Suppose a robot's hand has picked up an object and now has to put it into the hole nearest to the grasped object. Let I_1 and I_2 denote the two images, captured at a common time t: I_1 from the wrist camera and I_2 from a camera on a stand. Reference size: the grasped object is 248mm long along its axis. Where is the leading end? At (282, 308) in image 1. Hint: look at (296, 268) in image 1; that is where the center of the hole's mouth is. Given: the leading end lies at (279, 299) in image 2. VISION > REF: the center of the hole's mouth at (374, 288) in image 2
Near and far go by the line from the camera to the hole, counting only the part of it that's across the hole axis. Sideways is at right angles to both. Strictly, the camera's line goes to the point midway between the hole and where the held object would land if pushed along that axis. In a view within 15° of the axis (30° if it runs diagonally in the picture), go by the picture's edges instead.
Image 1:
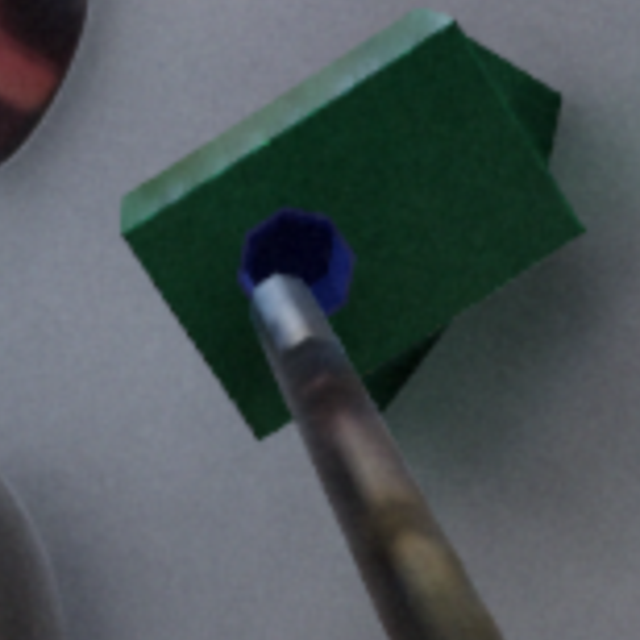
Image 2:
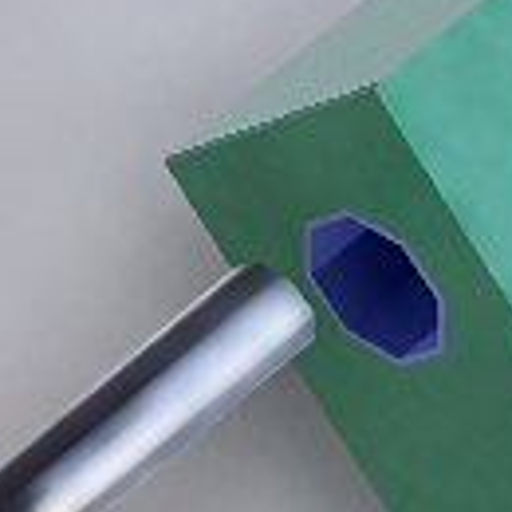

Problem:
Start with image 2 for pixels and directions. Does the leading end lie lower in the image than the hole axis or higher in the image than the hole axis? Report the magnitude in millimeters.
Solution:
higher, 3.8 mm

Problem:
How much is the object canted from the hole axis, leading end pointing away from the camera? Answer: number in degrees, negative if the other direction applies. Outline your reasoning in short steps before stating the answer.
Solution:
Leading end at (279, 299)
20 mm back along its center line: (97, 450)
If it were straight, that would be at (99, 445)
The difference has a component of 5.0 px further from the camera
At about 6.99 px/mm, that's 5.0 / 6.99 = 0.7 mm
Its rear end leans asin(0.7 / 20) = 2° that way, so its leading end points nearer to the camera
So: -2

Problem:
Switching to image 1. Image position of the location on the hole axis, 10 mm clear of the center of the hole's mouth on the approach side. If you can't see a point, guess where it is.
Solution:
(304, 285)

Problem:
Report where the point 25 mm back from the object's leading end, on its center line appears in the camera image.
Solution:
(310, 365)

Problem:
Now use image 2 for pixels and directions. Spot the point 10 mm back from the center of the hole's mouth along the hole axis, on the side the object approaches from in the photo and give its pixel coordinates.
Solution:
(286, 359)

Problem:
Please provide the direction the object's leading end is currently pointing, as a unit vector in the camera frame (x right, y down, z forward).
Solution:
[0.66, -0.56, 0.50]

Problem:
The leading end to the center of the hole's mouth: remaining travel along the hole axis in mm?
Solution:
6.6 mm

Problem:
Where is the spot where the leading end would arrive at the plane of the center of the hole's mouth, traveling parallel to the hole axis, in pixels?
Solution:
(337, 252)

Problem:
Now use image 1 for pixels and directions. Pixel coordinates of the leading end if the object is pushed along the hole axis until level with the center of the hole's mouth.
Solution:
(278, 296)

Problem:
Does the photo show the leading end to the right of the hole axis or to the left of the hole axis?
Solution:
left

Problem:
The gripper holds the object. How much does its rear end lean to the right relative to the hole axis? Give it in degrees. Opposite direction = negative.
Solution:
2

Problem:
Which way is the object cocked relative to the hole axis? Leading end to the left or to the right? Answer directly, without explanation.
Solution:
left
